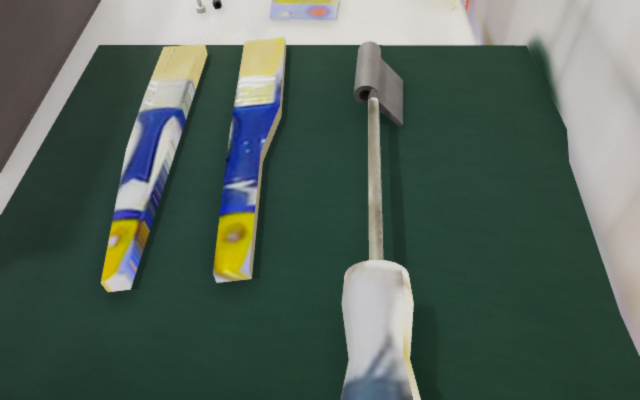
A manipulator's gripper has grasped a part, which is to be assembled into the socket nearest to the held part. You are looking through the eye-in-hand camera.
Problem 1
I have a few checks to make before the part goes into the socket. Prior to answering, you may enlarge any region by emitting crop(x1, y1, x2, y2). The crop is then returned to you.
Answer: crop(330, 30, 430, 130)
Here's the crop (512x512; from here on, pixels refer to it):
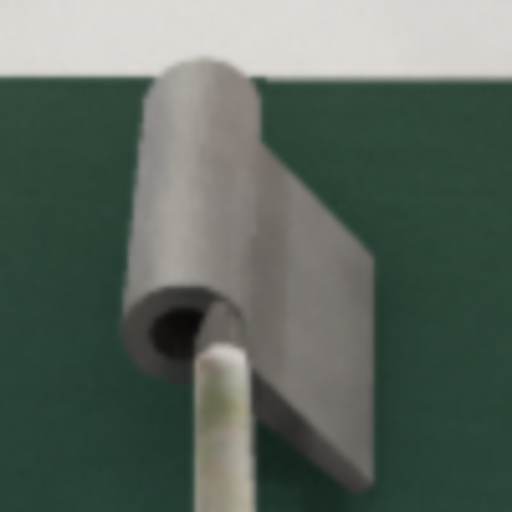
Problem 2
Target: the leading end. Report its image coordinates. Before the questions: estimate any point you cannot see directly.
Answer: (220, 307)
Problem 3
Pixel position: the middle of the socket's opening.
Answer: (184, 334)
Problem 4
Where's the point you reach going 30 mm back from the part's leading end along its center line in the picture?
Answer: (227, 493)
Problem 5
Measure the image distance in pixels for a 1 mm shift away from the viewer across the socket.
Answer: 7.1
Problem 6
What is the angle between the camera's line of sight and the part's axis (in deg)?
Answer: 38.3°
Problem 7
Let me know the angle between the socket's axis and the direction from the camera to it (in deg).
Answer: 38.9°
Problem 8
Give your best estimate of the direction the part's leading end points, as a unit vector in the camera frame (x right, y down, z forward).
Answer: [0.05, -0.78, 0.63]
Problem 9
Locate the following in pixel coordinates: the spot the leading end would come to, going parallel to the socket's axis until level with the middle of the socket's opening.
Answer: (221, 292)
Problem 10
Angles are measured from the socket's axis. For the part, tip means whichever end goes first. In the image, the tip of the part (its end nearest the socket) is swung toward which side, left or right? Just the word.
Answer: left
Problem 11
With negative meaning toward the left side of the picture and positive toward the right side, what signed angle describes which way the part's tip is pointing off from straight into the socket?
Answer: -3.7°
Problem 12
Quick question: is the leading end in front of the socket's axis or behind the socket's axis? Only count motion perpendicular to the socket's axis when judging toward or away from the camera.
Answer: in front
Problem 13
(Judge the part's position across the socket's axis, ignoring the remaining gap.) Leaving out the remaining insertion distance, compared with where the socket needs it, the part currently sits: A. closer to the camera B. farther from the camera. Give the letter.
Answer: A
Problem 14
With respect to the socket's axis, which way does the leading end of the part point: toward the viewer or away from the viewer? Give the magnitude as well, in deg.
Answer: away, 0.2°
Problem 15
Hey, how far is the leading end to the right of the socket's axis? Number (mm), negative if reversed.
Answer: +3.8
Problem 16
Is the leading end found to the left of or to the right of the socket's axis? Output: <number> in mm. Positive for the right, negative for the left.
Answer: +3.8
